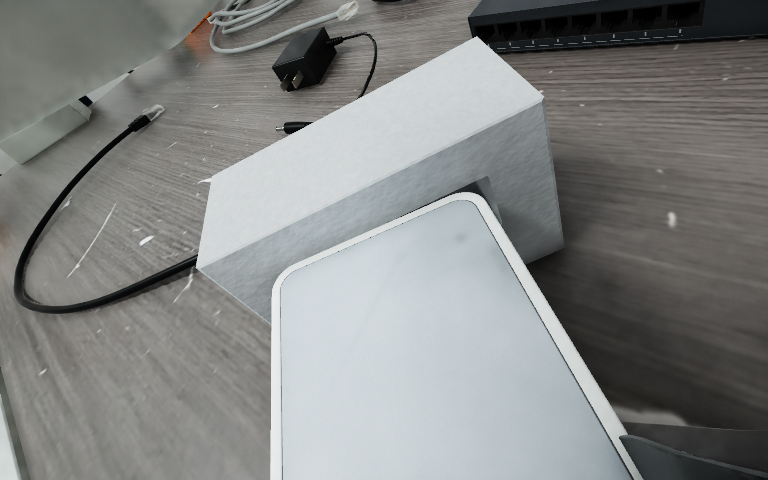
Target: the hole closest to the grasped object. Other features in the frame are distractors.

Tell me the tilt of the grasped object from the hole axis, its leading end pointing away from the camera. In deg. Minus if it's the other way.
0.4
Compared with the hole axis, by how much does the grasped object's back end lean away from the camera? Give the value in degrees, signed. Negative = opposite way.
-0.4
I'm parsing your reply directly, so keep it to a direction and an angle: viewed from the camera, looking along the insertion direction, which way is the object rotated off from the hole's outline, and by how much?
clockwise 1.6°
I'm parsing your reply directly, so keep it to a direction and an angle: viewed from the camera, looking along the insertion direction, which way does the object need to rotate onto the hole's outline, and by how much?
counterclockwise 1.6°
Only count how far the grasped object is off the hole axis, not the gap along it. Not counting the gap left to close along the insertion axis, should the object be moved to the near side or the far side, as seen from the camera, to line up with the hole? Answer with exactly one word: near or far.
far
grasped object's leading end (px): [382, 250]
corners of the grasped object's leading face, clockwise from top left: [281, 268], [464, 188], [478, 233], [314, 303]
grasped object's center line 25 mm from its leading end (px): [399, 313]
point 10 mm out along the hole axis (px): [401, 271]
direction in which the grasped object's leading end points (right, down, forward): [-0.19, -0.68, 0.71]
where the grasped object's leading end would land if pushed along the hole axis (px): [382, 248]
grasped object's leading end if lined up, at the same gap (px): [395, 250]
